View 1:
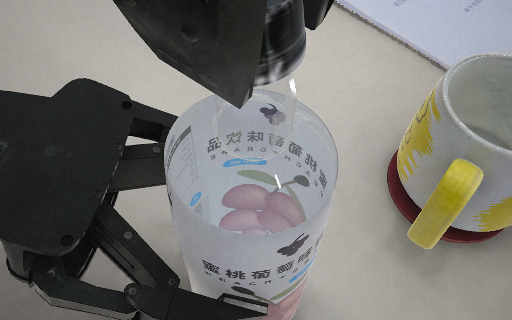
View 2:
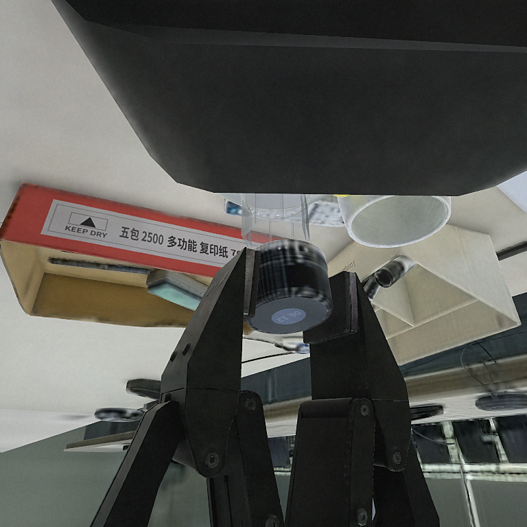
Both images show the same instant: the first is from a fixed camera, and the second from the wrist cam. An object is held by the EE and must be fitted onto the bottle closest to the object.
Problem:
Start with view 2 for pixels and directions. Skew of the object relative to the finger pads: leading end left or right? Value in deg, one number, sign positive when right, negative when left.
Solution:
+1
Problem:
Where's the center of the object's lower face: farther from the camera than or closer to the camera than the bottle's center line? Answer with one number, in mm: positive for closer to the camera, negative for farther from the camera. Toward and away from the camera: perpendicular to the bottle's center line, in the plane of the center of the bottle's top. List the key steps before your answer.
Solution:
View 2: leading end at [281, 266], bottle at [275, 238]
View 1: leading end at [249, 51], bottle at [255, 88]
Let g be the gap along the axis, d the offset away from view 2's camera, and s the offset to the right in view 2
s ≈ 1.9 mm
In view 2 it looks 10.0 mm out along the axis: 0.85 g + 0.52 d = 10.0
In view 1 it looks -1.8 mm across the axis (right is positive): 1.0 d + 0.07 s = -1.8
Solving: g = 12.9 mm, d = -1.9 mm
Answer: +1.9
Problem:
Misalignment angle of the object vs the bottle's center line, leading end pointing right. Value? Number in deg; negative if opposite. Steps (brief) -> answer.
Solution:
Leading end at [281, 266]
20 mm back along its center line: [288, 315]
If it were straight, that would be at [283, 319]
The difference has a component of 5.4 px right
At about 3.0 px/mm, that's 5.4 / 3.0 = 1.8 mm
Its rear end leans asin(1.8 / 20) = 5° that way, so its leading end points left
Answer: -5
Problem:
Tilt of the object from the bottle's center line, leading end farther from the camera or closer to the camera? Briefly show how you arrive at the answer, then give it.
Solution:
If it were straight, the object would be seen about 63° from end-on
It's seen about 56° from end-on
Its rear end leans 63 - 56 = 7° closer to the camera, so its leading end points farther from the camera
Answer: Farther
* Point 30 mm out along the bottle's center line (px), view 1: [257, 6]
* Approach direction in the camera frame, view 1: [-0.02, 0.56, 0.83]
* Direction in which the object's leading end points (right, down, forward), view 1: [0.09, 0.64, 0.76]
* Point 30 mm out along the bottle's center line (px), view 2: [277, 313]
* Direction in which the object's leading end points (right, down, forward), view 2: [-0.09, -0.82, 0.57]
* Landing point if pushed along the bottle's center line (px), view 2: [280, 235]
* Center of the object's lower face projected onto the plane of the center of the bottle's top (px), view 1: [249, 82]
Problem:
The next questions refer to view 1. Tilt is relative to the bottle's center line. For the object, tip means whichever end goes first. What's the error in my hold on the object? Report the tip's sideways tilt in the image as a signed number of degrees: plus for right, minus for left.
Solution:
7°
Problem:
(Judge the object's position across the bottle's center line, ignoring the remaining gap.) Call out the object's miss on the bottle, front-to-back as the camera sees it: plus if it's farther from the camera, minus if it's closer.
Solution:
+2.1 mm
